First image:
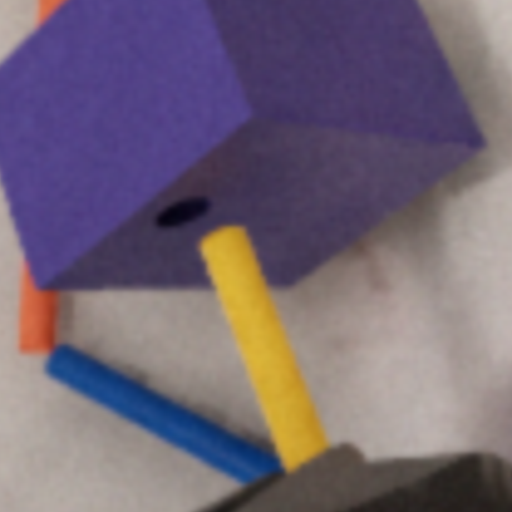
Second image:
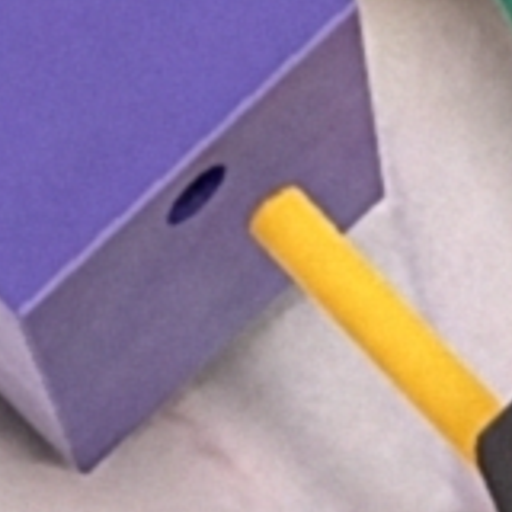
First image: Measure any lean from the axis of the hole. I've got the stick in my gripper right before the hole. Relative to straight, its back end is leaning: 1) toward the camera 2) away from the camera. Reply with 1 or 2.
2
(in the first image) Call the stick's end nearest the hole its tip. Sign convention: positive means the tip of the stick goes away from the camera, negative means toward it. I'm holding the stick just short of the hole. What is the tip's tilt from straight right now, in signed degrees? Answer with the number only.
-4
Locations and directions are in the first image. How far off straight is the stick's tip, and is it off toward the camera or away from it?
4°, toward the camera
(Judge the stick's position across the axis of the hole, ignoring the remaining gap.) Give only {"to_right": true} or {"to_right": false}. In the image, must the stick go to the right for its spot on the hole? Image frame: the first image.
{"to_right": false}
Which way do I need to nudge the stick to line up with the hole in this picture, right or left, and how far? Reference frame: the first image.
Left, 2.7 mm
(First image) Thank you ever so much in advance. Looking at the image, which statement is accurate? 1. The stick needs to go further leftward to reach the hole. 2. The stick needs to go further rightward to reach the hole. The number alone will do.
1
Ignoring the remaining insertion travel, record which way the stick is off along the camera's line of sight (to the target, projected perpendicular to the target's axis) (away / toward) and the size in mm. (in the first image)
Toward, 1.9 mm
